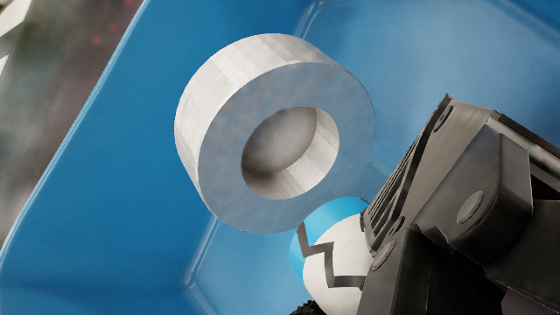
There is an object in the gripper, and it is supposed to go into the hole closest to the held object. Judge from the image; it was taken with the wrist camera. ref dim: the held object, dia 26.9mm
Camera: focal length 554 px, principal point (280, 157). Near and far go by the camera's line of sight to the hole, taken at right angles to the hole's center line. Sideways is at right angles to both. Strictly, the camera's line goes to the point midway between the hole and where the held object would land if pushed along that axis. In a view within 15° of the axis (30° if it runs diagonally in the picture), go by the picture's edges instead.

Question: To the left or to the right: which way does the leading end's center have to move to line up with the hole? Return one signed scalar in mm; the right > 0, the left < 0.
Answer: 6.1
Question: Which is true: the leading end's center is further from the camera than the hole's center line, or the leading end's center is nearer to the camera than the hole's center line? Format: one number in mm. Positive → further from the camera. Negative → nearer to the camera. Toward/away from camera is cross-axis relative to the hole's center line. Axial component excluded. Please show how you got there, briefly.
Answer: Leading end at (333, 239), hole at (291, 154)
Gap along the axis ≈ 30.6 mm
Pushed straight in, it lands at (286, 179)
Its miss has a component of 16.1 px further from the camera
Scale that way ≈ 2.5 px/mm
Offset = 16.1 / 2.5 = 6.4 mm
Answer: 6.4
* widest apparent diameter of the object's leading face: 102 px
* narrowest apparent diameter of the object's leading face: 67 px
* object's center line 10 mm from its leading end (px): (354, 262)
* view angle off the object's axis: 50°
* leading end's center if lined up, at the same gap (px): (341, 211)
